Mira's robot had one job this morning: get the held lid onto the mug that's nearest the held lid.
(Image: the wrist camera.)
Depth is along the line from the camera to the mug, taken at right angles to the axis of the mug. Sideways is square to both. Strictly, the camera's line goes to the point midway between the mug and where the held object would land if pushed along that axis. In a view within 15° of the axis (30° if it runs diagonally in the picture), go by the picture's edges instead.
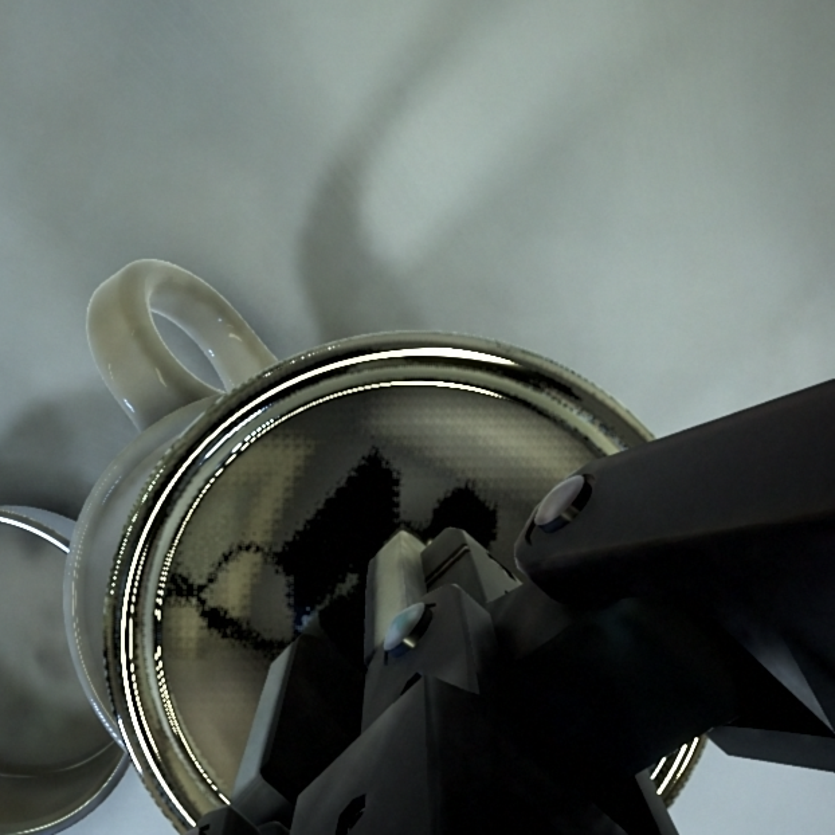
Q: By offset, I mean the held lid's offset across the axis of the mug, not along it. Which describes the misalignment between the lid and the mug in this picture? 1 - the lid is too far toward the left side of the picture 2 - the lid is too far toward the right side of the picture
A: 2
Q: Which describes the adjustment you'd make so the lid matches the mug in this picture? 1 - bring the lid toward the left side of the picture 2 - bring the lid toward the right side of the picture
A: 1
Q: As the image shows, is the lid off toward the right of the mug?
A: Yes
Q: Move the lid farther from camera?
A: Yes
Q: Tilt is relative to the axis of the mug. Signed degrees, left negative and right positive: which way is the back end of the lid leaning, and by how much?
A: +6°
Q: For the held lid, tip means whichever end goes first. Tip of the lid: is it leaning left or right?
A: Left.
